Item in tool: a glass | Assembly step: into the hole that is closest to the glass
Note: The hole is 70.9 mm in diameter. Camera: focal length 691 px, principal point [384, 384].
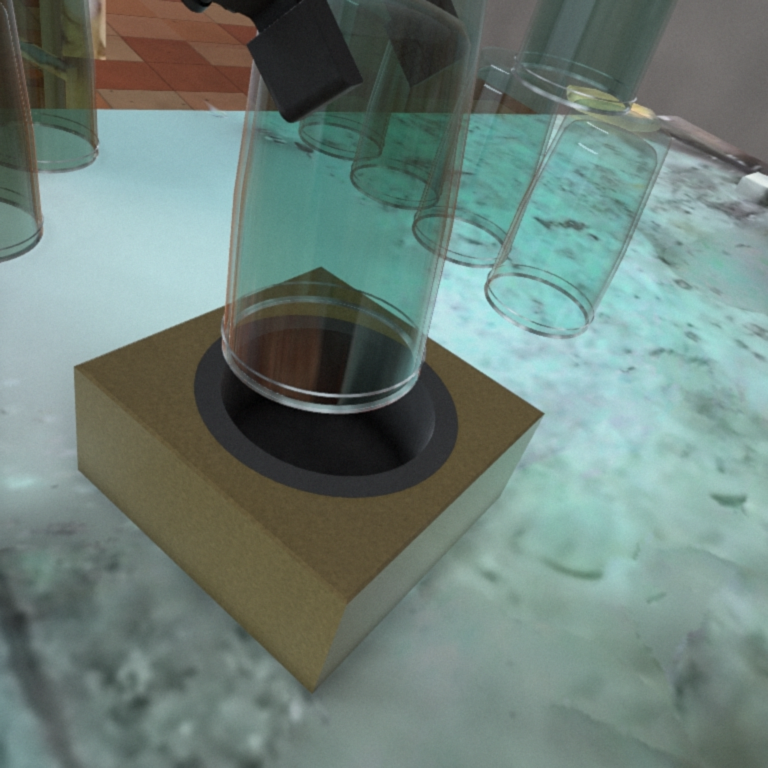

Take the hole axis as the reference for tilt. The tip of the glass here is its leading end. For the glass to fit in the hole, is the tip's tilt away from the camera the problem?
No
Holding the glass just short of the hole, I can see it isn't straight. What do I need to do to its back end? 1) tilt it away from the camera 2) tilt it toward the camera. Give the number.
2
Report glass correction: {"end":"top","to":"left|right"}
{"end":"top","to":"right"}
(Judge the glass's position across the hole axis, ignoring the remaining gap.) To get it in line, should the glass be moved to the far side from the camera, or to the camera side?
To the camera side, 7.5 mm.
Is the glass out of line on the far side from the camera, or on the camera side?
On the far side from the camera, 7.5 mm.
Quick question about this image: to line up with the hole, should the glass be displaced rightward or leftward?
It should be displaced rightward.
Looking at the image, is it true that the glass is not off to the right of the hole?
Yes
